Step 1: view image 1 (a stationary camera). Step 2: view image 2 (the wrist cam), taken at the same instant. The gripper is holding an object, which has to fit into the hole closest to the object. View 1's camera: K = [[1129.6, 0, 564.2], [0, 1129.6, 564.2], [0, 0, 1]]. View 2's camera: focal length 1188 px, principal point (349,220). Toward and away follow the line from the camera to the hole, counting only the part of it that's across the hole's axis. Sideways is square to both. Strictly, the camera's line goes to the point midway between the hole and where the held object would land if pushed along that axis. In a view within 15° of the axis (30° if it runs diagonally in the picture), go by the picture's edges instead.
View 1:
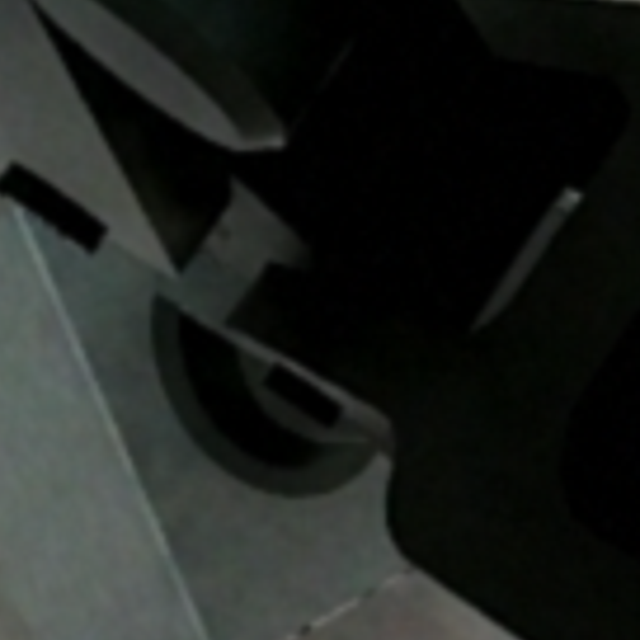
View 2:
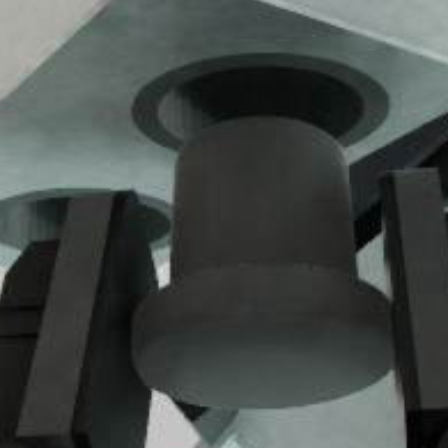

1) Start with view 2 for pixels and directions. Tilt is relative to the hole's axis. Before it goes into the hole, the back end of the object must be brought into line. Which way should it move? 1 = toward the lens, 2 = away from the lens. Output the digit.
2

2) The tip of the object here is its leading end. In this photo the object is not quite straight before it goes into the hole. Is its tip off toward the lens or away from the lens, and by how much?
Away from the lens, 9°
